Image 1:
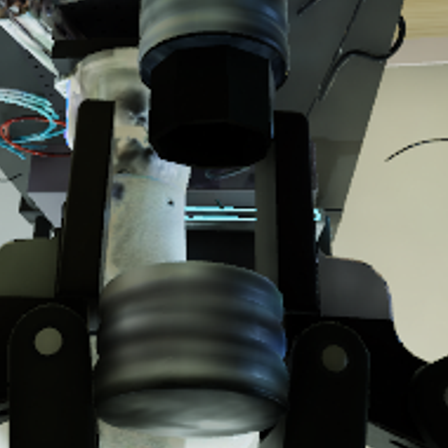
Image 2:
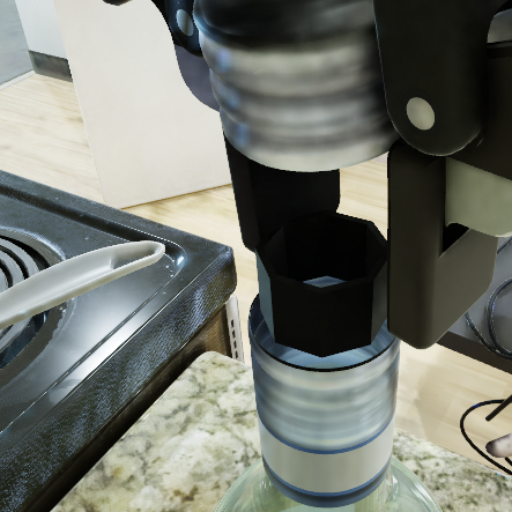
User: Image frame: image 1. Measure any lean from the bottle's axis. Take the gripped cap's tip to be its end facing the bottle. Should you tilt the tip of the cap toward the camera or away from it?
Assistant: toward

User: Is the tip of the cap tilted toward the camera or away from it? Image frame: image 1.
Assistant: away

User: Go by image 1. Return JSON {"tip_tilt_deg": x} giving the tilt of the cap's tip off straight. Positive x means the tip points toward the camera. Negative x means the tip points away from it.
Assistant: {"tip_tilt_deg": -9}

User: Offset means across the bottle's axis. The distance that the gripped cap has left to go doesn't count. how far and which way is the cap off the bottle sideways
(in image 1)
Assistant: 3 mm left

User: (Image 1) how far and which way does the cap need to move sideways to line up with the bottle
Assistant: 3 mm right

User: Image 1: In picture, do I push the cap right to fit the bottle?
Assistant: Yes

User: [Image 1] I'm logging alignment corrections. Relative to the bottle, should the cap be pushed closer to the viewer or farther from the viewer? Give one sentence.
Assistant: It should be pushed farther from the viewer.

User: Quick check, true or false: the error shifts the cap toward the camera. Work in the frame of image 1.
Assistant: True
